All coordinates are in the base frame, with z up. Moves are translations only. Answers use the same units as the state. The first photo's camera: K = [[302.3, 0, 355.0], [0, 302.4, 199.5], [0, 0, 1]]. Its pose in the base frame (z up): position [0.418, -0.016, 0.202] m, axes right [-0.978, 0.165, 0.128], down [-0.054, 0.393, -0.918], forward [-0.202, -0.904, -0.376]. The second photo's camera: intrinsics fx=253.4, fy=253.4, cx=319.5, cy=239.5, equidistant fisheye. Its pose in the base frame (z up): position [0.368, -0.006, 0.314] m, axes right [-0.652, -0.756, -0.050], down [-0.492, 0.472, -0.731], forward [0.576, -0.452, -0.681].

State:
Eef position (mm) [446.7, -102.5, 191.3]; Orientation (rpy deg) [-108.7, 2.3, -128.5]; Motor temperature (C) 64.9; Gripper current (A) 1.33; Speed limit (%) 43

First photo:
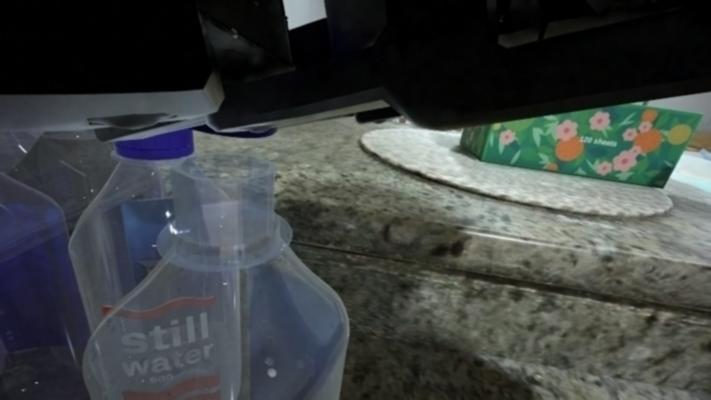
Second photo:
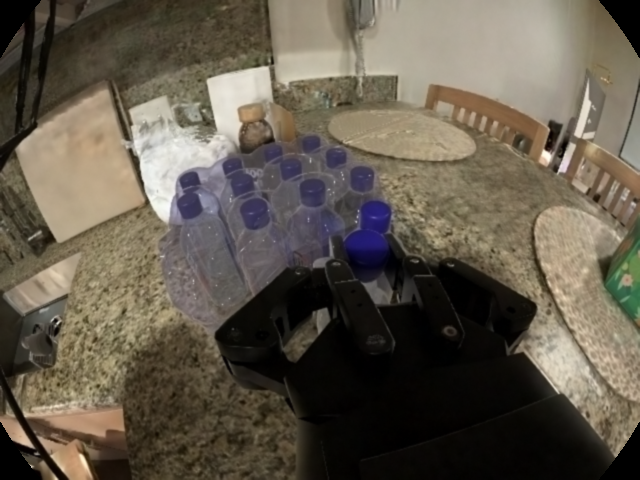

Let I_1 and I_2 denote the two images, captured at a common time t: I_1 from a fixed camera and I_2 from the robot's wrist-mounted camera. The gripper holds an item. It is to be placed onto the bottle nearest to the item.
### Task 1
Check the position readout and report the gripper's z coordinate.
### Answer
191.3 mm
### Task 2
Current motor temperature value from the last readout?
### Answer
64.9 C
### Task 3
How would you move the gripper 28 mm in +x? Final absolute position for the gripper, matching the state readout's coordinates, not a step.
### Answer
[474.7, -102.5, 191.3]
